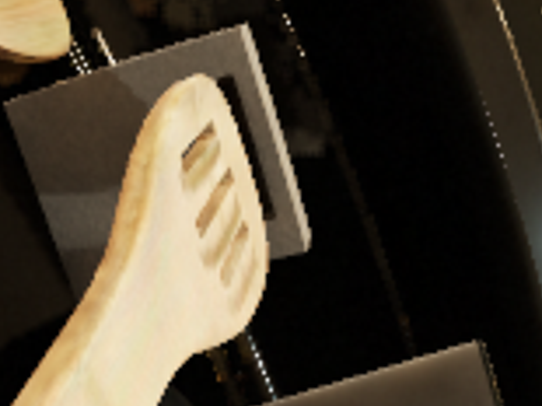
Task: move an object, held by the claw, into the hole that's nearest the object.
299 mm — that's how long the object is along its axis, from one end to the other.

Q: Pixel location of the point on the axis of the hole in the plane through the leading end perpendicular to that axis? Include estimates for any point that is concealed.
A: (232, 163)
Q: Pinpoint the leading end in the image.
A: (236, 155)
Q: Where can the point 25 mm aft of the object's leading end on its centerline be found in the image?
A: (224, 180)
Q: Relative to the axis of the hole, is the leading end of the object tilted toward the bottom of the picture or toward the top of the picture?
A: up
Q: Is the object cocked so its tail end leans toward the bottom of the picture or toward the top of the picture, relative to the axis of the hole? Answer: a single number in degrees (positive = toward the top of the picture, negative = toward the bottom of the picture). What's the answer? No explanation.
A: -4
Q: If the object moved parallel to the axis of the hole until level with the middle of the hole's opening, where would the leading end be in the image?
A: (244, 143)
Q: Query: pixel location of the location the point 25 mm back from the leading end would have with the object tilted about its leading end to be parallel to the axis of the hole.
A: (224, 172)
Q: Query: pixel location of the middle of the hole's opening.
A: (240, 151)
